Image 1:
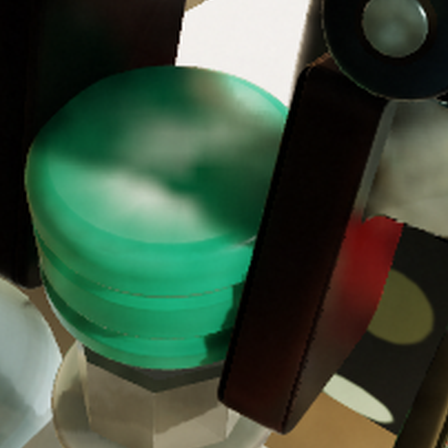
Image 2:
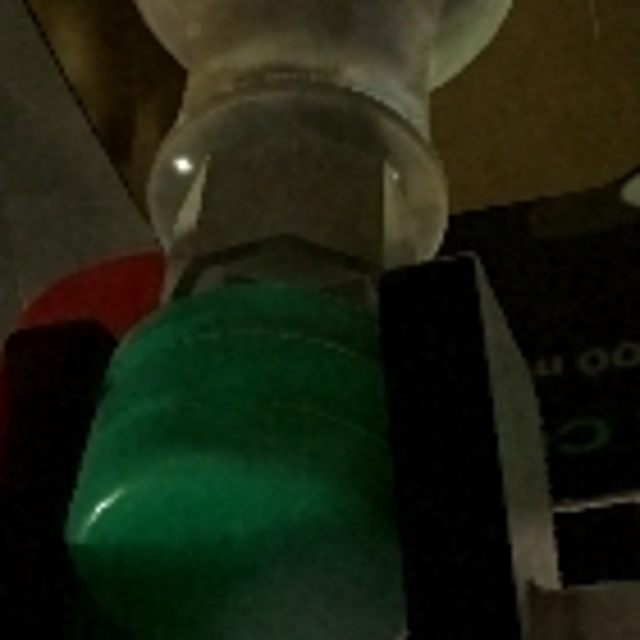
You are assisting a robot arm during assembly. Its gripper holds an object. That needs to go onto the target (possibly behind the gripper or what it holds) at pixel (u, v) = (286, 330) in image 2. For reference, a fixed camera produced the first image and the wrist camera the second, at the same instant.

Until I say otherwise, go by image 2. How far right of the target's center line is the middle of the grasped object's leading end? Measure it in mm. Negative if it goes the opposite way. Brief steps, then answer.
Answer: Leading end at (273, 411), target at (286, 330)
Gap along the axis ≈ 8.5 mm
Pushed straight on, it lands at (280, 331)
Its miss has a component of 5.1 px left
Scale that way ≈ 12.7 px/mm
Offset = 5.1 / 12.7 = 0.4 mm
Answer: -0.4

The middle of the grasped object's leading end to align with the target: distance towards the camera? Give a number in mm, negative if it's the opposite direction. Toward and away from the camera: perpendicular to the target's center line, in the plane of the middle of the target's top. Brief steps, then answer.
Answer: Image 2: leading end at (273, 411), target at (286, 330)
Image 1: leading end at (178, 261), target at (172, 310)
Let g be the gap along the axis, d the offset away from image 2's camera, and s the offset to the right in image 2
s ≈ -0.4 mm
In image 2 it looks 6.2 mm out along the axis: 0.71 g + 0.7 d = 6.2
In image 1 it looks 0.4 mm across the axis (right is positive): 0.84 d - 0.54 s = 0.4
Solving: g = 8.5 mm, d = 0.2 mm
Answer: 0.2

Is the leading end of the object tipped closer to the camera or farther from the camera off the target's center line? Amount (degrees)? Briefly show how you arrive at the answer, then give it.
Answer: Leading end at (273, 411)
10 mm back along its center line: (259, 510)
If it were straight, that would be at (262, 516)
The difference has a component of 5.4 px closer to the camera
At about 8.55 px/mm, that's 5.4 / 8.55 = 0.6 mm
Its tail end leans asin(0.6 / 10) = 3° that way, so its leading end points farther from the camera
Answer: farther, 3°
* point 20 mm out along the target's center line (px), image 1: (177, 180)
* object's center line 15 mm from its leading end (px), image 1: (176, 162)
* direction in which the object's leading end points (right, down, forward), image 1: [-0.17, 0.69, 0.70]
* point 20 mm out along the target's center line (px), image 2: (266, 532)
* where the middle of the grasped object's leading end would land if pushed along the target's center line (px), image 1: (176, 312)

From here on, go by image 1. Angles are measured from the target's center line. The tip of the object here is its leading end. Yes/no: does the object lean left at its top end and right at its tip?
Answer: yes
